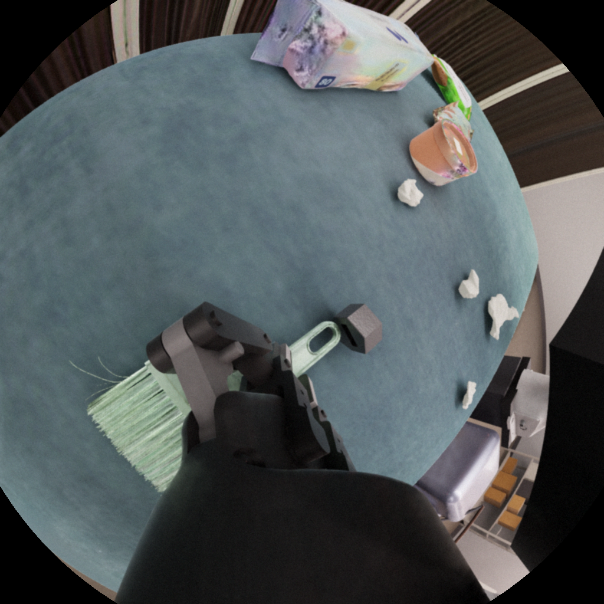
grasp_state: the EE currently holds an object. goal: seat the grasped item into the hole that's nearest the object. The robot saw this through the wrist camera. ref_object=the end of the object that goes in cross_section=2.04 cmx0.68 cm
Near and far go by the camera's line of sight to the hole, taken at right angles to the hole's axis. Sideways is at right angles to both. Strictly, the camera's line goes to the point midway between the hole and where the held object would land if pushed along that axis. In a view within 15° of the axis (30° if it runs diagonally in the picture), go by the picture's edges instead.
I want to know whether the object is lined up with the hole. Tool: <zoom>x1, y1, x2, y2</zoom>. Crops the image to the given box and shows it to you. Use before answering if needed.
<zoom>280, 300, 380, 400</zoom>
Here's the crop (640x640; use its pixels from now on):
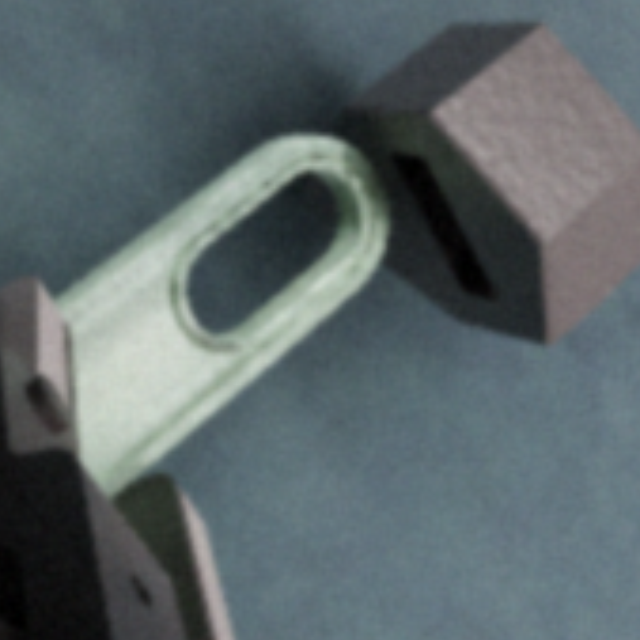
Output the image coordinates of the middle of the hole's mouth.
(444, 226)
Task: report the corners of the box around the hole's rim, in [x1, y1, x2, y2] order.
[388, 151, 499, 301]
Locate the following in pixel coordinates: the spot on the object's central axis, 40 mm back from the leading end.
(113, 374)
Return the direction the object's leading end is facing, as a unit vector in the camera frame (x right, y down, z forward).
[0.76, -0.54, 0.36]
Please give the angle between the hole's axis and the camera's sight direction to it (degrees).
66 degrees
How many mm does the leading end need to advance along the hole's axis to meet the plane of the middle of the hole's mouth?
1.6 mm
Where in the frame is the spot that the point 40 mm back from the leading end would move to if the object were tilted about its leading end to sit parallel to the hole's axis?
(106, 368)
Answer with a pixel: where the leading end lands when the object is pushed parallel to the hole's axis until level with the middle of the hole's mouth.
(375, 163)
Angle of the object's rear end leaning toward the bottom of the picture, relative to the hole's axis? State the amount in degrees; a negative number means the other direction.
1
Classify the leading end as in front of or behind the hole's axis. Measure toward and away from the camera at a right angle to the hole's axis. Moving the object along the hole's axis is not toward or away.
behind
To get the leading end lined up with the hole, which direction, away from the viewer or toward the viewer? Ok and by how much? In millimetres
toward, 4.5 mm
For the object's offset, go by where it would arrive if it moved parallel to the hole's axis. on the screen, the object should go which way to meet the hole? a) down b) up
a
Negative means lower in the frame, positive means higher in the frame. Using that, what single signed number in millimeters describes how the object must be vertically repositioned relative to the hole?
-11.2 mm
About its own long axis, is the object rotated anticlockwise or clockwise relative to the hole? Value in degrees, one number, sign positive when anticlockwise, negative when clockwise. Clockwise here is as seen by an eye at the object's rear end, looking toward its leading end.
2
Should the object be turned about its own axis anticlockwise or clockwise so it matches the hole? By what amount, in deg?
clockwise, 2 degrees
